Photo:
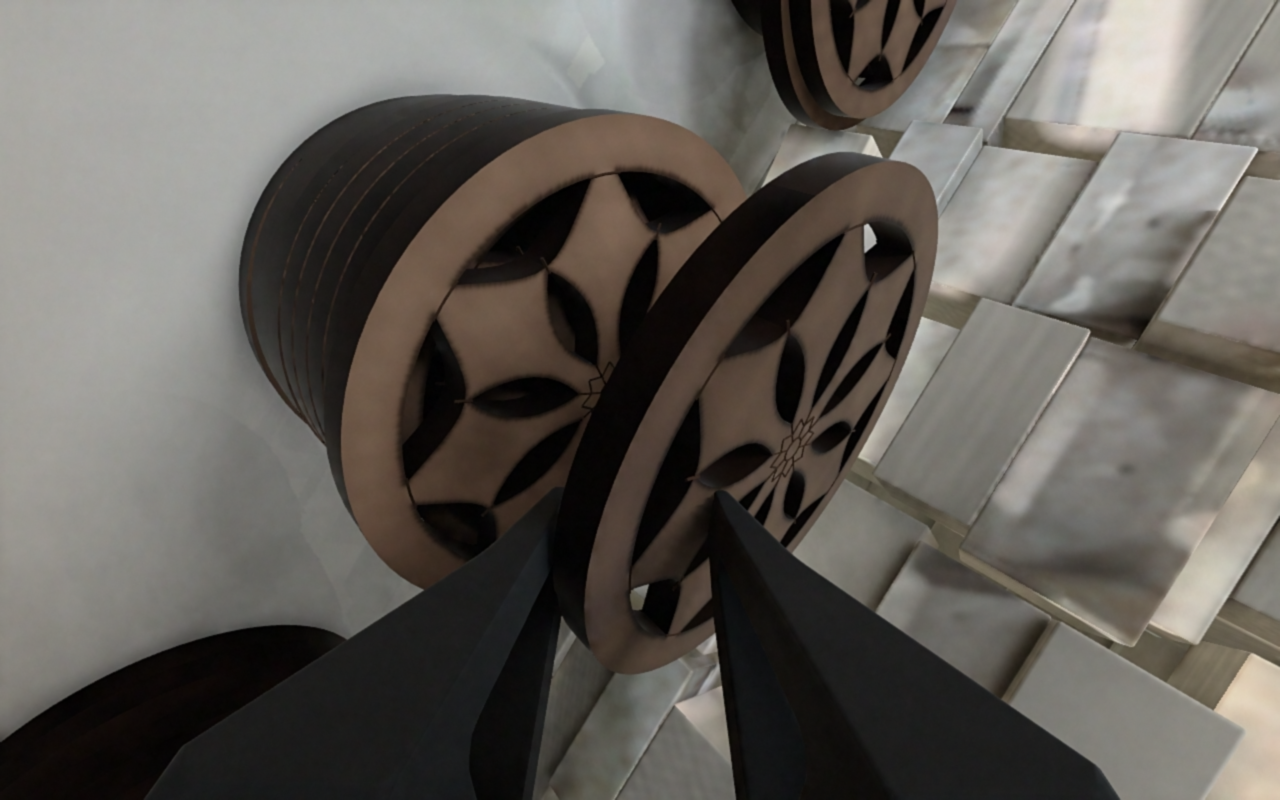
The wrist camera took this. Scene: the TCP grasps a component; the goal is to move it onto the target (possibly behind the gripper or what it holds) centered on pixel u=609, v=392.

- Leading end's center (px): [761, 430]
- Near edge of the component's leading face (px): [631, 334]
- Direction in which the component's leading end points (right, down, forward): [-0.69, -0.45, 0.56]
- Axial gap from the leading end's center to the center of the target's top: 36 mm
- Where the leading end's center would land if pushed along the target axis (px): [665, 375]

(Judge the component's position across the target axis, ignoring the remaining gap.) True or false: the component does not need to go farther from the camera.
True

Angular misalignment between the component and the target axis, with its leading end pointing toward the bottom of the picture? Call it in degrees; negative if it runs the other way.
-0.9

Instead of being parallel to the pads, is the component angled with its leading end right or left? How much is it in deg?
44.5° left

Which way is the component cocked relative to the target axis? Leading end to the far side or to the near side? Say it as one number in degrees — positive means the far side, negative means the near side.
-1.3

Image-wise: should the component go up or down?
Down

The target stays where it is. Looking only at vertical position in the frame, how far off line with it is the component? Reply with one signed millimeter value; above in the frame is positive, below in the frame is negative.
+12 mm
